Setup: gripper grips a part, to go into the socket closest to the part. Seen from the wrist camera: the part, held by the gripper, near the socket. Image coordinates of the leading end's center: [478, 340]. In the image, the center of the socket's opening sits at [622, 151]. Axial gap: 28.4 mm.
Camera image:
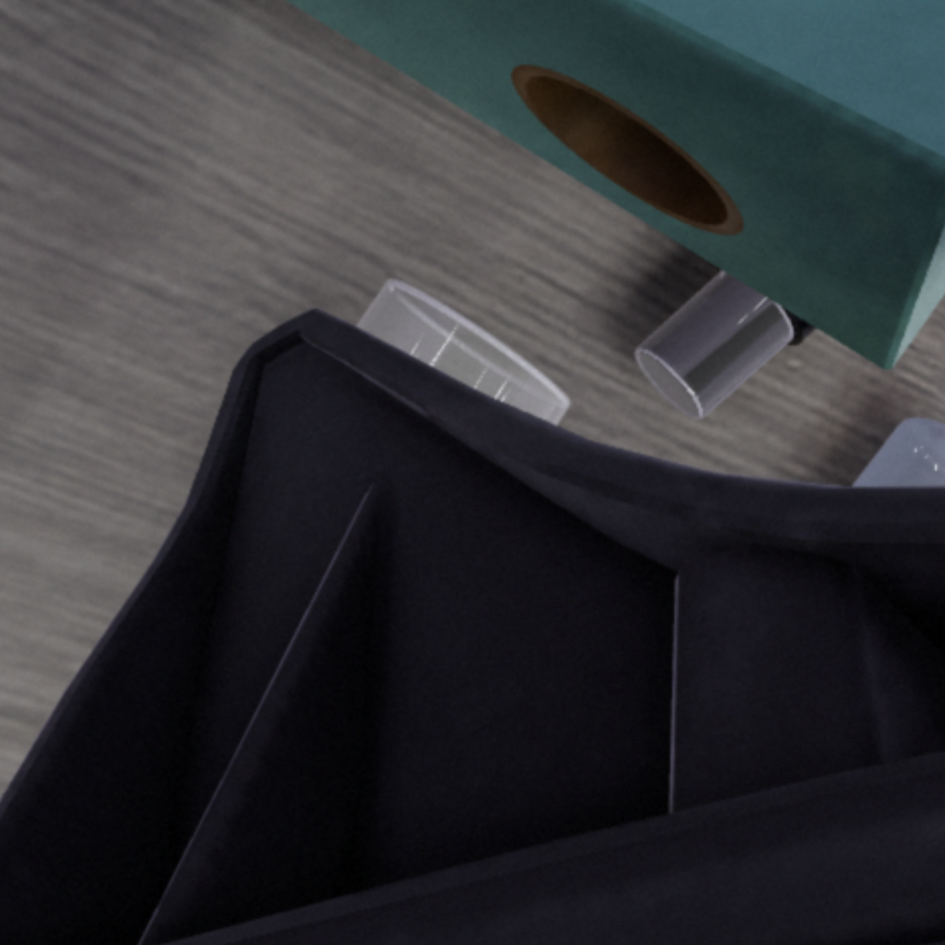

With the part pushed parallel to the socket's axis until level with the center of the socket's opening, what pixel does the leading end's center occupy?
[618, 153]

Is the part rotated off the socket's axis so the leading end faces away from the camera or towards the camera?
Away

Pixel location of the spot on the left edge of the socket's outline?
[524, 82]

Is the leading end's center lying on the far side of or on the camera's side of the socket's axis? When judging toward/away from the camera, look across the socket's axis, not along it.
Far side

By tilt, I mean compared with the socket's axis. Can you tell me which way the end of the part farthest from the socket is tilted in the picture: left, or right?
Right

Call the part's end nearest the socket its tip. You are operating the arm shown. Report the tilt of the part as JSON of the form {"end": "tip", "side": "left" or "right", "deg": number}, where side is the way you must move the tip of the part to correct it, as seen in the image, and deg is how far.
{"end": "tip", "side": "right", "deg": 3}

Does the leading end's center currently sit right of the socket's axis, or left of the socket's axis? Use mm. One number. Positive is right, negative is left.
0

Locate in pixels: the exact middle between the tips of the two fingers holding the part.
[416, 379]
